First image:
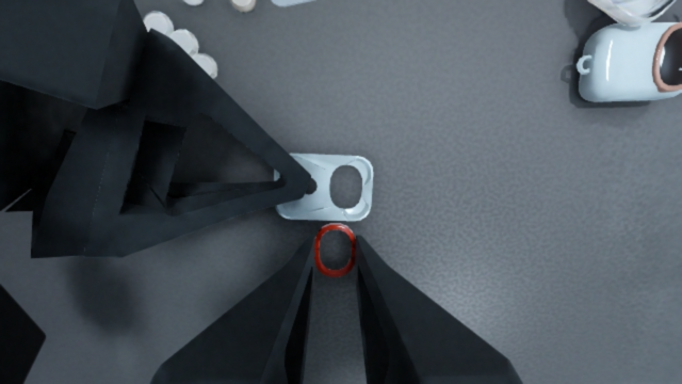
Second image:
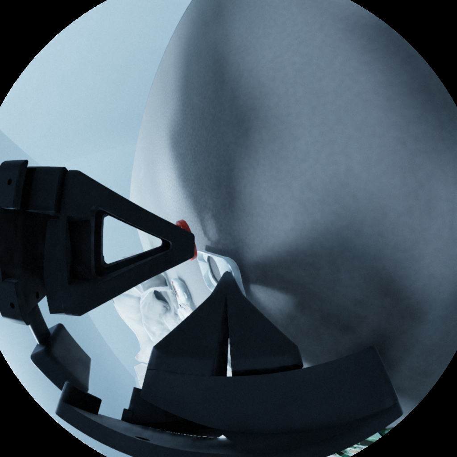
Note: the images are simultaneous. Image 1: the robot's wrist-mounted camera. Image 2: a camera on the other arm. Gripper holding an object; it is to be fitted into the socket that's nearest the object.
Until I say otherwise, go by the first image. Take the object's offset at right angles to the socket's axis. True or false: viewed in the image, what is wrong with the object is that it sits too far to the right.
True
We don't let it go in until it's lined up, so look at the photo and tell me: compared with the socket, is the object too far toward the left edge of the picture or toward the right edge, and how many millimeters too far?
Toward the right edge, 7 mm
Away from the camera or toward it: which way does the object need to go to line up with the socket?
toward
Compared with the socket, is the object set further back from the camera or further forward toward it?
Further back
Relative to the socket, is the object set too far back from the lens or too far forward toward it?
Too far back from the lens, 31 mm.
